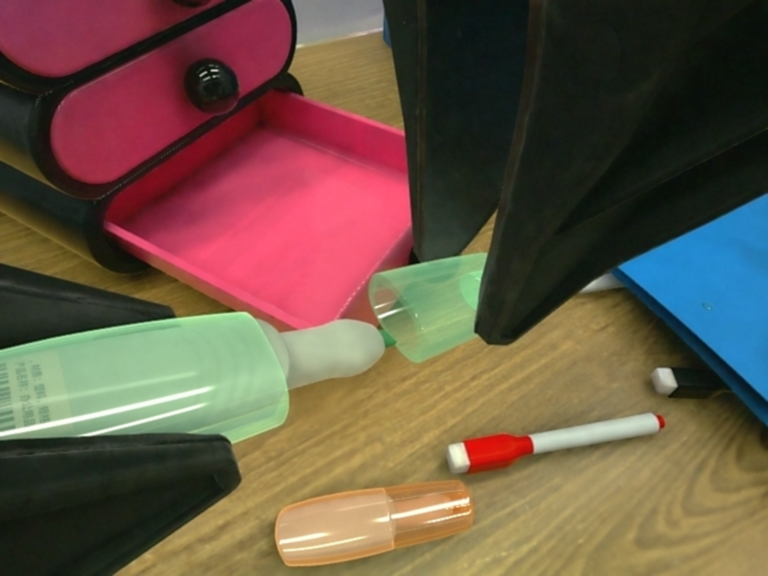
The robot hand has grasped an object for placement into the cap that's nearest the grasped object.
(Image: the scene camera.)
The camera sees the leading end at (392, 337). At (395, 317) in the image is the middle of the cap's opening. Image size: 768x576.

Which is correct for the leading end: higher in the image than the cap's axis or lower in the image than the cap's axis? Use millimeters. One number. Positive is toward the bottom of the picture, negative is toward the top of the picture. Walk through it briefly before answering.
Leading end at (392, 337), cap at (395, 317)
Gap along the axis ≈ 1.9 mm
Pushed straight in, it lands at (398, 334)
Its miss has a component of 17.8 px toward the bottom of the picture
Scale that way ≈ 4.19 px/mm
Offset = 17.8 / 4.19 = 4.2 mm
Answer: 4.2

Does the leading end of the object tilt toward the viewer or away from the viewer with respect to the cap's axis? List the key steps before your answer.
If it were straight, the object would be seen about 61° from end-on
It's seen about 52° from end-on
Its rear end leans 61 - 52 = 9° toward the viewer, so its leading end points away from the viewer
Answer: away

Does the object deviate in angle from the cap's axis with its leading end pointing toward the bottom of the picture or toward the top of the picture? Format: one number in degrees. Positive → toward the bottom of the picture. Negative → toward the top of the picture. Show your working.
Leading end at (392, 337)
50 mm back along its center line: (173, 385)
If it were straight, that would be at (173, 412)
The difference has a component of 26.1 px toward the top of the picture
At about 5.49 px/mm, that's 26.1 / 5.49 = 4.8 mm
Its rear end leans asin(4.8 / 50) = 6° that way, so its leading end points toward the bottom of the picture
Answer: 6

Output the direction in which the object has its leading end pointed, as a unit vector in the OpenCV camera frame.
[0.78, -0.11, 0.61]

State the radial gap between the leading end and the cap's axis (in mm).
4.4 mm
